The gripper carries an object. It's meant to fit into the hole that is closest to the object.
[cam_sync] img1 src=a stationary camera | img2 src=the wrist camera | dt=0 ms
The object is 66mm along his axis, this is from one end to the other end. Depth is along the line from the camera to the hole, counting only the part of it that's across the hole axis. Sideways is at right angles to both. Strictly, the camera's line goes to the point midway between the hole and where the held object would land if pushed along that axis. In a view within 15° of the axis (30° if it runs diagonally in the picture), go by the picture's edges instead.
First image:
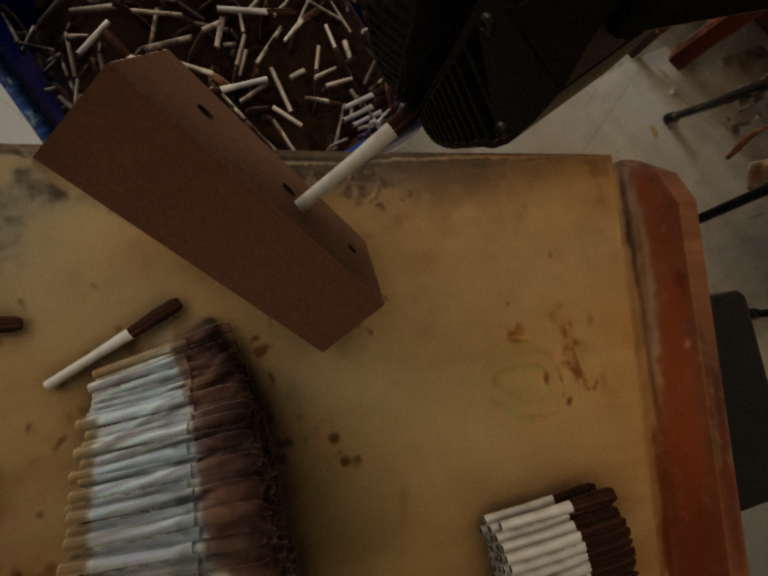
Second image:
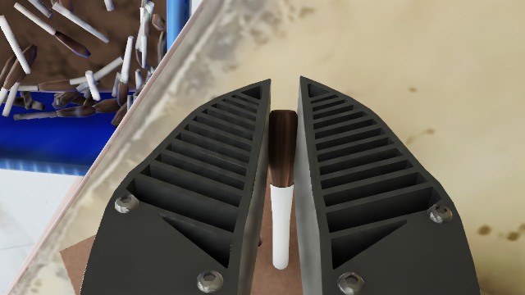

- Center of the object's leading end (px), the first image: (298, 206)
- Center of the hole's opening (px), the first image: (288, 189)
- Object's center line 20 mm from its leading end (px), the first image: (344, 168)
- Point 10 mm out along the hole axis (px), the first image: (308, 170)
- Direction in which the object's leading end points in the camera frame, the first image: [-0.79, 0.61, 0.11]
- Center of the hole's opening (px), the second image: (252, 239)
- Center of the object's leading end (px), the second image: (280, 262)
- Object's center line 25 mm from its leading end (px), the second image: (281, 216)
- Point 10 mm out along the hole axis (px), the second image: (251, 226)
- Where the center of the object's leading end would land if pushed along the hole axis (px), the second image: (280, 264)
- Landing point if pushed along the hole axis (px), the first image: (296, 208)

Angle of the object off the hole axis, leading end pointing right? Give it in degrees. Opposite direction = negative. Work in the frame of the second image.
-2

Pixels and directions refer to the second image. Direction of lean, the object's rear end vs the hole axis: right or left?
Right

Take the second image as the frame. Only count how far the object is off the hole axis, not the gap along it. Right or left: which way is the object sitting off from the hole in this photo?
right

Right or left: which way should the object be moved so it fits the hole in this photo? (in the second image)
left

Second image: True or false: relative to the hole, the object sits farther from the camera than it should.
False

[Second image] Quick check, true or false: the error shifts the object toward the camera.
True

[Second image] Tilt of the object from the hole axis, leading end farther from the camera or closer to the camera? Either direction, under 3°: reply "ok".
Closer

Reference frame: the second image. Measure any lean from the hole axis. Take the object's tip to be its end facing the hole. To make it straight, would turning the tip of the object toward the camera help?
No

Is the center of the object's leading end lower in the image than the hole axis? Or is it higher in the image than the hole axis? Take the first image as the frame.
Lower
